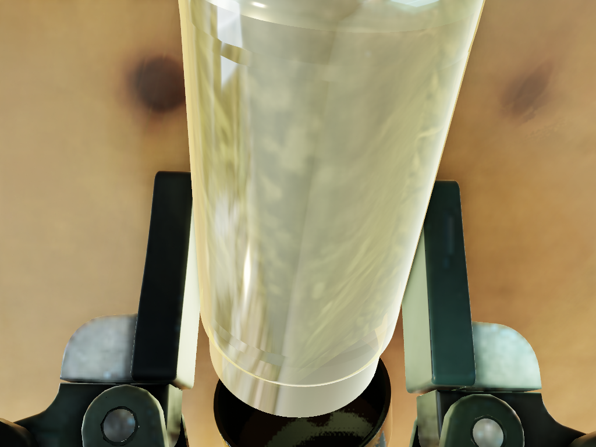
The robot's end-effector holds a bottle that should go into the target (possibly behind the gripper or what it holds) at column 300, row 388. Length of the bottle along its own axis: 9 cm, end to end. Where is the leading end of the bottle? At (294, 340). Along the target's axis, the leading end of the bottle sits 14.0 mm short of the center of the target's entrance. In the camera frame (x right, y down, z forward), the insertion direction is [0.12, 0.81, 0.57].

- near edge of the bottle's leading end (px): (307, 417)
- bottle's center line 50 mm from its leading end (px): (312, 165)
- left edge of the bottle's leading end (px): (209, 348)
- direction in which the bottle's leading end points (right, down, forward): [-0.07, 0.76, 0.64]
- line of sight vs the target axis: 39°
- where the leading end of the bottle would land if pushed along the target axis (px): (302, 379)
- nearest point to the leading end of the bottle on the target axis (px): (293, 349)
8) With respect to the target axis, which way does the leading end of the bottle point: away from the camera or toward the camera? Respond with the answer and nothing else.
away
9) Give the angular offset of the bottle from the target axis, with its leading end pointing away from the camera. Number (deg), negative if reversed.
7
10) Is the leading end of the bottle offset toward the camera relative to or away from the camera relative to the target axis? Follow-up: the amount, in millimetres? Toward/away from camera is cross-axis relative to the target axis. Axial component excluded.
away, 2 mm
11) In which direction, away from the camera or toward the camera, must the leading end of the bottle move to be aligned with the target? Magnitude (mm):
toward, 2 mm
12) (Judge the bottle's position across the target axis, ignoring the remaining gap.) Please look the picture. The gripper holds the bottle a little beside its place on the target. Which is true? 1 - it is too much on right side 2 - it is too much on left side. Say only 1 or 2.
1
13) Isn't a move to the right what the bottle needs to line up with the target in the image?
No
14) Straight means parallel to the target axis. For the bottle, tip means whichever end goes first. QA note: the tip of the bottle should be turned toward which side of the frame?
Right
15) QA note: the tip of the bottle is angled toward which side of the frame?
Left
